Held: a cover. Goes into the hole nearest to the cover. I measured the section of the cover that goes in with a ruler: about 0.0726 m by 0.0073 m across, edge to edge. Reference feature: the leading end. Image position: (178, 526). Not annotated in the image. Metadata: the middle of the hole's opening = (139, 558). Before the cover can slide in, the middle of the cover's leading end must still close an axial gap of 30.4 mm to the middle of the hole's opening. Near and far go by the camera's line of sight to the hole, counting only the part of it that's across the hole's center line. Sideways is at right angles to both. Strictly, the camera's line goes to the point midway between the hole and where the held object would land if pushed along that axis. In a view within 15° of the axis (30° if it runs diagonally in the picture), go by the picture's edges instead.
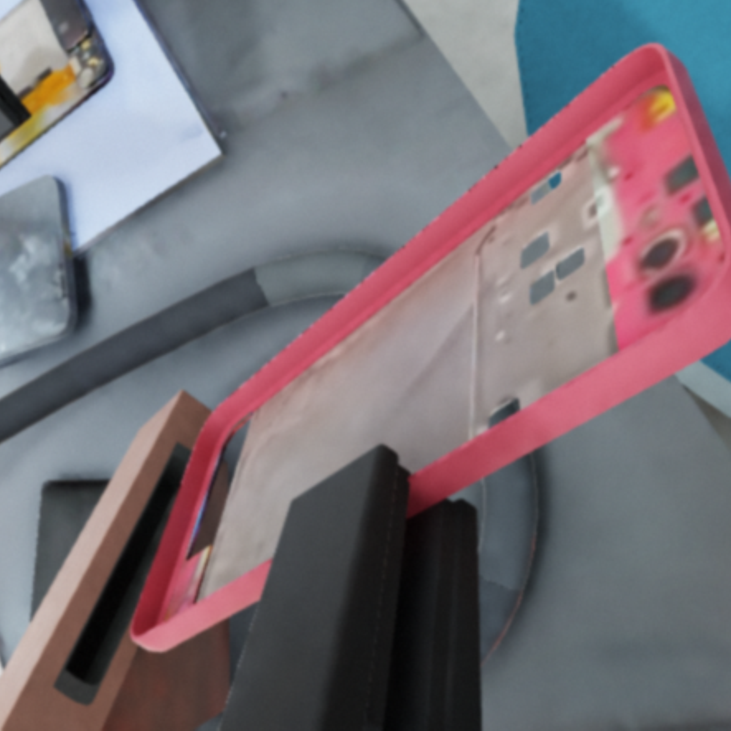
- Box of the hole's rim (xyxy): [64, 453, 197, 689]
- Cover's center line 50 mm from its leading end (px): (292, 443)
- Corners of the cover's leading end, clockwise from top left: (200, 428), (220, 441), (152, 646), (127, 632)
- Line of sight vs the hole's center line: 33 deg
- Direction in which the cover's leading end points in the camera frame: [-0.58, 0.52, 0.63]
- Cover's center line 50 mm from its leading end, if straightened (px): (290, 445)
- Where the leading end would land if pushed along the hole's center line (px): (126, 564)

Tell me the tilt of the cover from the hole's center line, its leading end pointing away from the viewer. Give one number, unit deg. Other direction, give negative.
-1

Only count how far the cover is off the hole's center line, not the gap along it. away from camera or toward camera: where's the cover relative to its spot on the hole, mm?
toward camera, 4.4 mm

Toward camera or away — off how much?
4.4 mm toward the camera.

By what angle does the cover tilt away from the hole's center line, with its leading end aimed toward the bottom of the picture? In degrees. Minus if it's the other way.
0

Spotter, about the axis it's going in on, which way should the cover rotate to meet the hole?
Clockwise

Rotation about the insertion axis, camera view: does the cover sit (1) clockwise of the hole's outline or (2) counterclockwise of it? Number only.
2
